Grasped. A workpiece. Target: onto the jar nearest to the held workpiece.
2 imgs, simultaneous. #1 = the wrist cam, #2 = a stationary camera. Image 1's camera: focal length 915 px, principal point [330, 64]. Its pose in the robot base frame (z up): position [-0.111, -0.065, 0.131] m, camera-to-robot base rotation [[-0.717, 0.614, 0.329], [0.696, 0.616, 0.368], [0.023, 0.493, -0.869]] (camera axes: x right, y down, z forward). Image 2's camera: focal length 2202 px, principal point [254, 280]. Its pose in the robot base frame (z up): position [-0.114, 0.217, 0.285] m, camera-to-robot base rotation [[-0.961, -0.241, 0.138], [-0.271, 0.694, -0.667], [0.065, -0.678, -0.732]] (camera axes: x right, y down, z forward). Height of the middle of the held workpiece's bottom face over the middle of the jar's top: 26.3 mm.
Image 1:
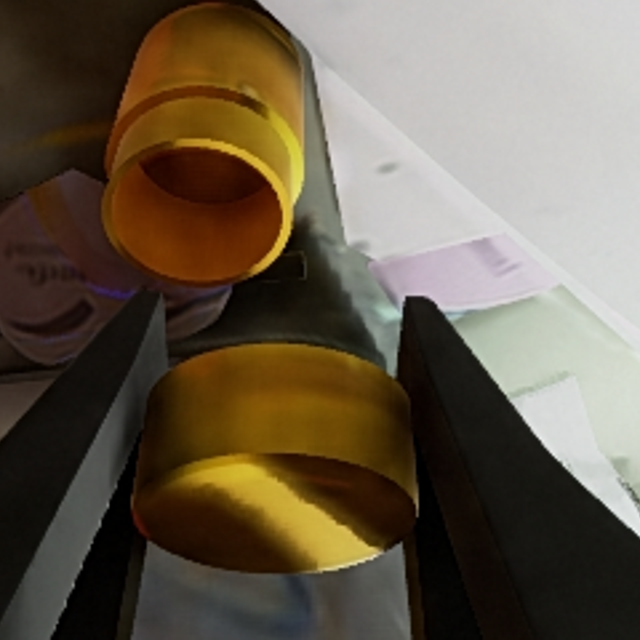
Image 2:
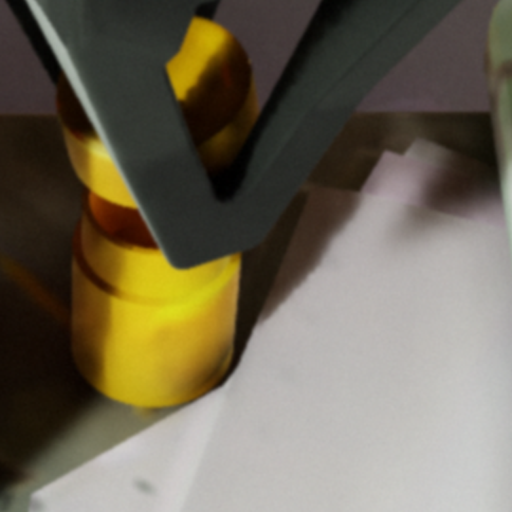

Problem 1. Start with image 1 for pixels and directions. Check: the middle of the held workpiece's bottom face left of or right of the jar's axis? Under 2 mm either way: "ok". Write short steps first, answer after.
Leading end at [279, 415], jar at [197, 217]
Gap along the axis ≈ 26.3 mm
Pushed straight on, it lands at [284, 251]
Its miss has a component of 89.8 px right
Scale that way ≈ 7.66 px/mm
Offset = 89.8 / 7.66 = 11.7 mm
Final answer: right

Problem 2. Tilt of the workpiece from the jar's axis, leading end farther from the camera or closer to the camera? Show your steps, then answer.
If it were straight, the workpiece would be seen about 51° from end-on
It's seen about 62° from end-on
Its back end leans 62 - 51 = 11° farther from the camera, so its leading end points closer to the camera
Final answer: closer

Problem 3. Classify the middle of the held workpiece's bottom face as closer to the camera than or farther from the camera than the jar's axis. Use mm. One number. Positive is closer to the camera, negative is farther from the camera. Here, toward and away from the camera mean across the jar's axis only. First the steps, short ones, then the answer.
Image 1: leading end at [279, 415], jar at [197, 217]
Image 2: leading end at [164, 133], jar at [159, 199]
Let g be the gap along the axis, d the offset away from image 1's camera, and s the offset to the right in image 1
s ≈ 11.7 mm
In image 1 it looks 19.6 mm out along the axis: 0.64 g + 0.77 d - 0.06 s = 19.6
In image 2 it looks 9.6 mm out along the axis: 0.71 g - 0.28 d - 0.65 s = 9.6
Solving: g = 26.1 mm, d = 4.7 mm
Final answer: -4.7

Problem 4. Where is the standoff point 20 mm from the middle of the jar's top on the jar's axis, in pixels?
[178, 332]

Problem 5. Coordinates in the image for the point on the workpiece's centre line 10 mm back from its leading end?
[275, 510]

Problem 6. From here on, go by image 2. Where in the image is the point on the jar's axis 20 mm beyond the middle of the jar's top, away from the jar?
[163, 106]

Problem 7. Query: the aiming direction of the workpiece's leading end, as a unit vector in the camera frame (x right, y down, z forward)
[0.12, 0.61, 0.79]

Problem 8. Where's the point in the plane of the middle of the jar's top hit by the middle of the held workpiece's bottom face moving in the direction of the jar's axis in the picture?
[158, 257]
